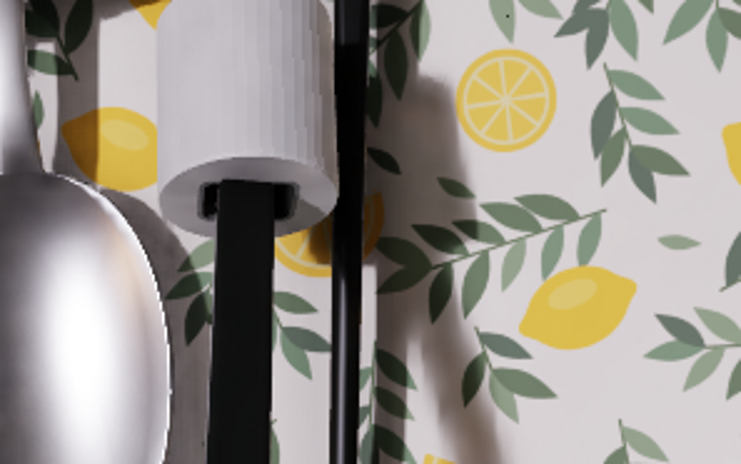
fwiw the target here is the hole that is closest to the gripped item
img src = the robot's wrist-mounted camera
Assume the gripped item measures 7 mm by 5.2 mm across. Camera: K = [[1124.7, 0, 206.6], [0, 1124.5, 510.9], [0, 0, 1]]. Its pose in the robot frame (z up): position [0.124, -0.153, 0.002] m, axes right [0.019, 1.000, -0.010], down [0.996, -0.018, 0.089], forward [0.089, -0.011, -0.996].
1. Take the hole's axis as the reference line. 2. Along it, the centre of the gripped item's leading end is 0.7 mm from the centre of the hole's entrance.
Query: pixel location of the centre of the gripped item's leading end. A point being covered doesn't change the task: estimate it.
(245,191)
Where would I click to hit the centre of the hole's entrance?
(247,201)
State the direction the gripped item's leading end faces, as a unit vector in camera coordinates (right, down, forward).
[0.04, -0.90, 0.43]
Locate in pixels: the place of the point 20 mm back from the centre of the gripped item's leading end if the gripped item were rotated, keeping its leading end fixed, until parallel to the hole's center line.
(249,344)
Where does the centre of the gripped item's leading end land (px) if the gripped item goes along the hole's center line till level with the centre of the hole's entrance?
(245,186)
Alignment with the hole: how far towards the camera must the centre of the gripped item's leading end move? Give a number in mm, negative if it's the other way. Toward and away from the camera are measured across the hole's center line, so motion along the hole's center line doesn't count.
-4.2
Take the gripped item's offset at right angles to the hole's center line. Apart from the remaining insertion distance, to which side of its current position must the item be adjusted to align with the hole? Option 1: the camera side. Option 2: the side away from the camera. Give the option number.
2
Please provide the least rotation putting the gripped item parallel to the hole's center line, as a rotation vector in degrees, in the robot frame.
[-1, 14, 3]
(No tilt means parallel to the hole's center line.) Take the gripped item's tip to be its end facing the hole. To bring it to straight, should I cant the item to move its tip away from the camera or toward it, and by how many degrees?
Tip toward the camera, 13.9°
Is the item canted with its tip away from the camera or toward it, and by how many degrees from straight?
Tip away from the camera, 13.9°
